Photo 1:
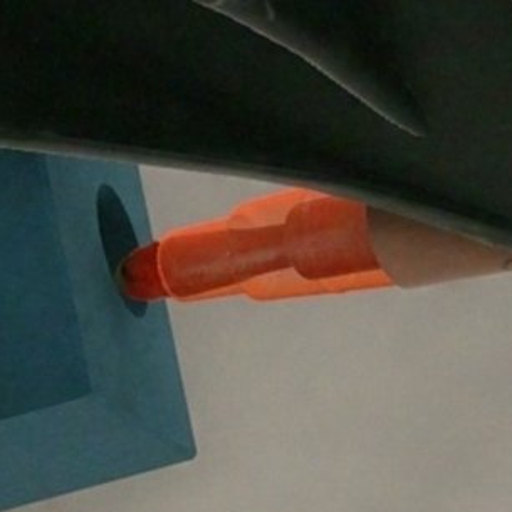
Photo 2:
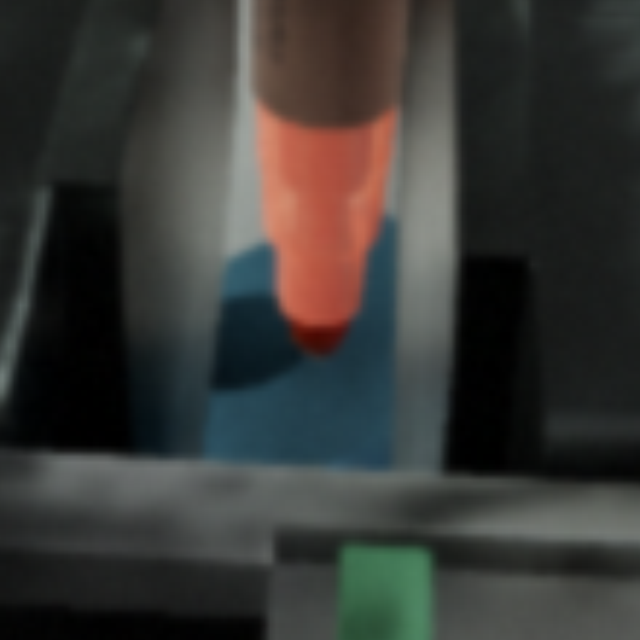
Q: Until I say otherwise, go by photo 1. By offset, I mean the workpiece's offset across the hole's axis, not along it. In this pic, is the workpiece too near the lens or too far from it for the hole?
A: Too near
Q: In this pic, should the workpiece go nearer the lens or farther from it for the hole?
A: Farther
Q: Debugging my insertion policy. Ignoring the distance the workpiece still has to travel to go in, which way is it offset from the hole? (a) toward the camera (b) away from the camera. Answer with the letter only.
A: a
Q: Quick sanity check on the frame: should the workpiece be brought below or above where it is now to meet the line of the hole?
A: Above
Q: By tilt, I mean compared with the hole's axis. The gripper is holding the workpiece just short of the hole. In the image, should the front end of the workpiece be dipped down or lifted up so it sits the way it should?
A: down
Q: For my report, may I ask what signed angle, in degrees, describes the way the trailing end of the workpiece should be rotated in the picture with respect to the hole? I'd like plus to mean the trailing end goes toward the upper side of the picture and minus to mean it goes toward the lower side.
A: +4°
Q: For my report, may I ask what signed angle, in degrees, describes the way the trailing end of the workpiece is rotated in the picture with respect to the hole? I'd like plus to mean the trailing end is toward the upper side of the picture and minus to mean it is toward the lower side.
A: -4°
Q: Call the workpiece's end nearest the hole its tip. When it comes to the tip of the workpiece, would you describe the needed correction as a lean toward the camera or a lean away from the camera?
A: Toward
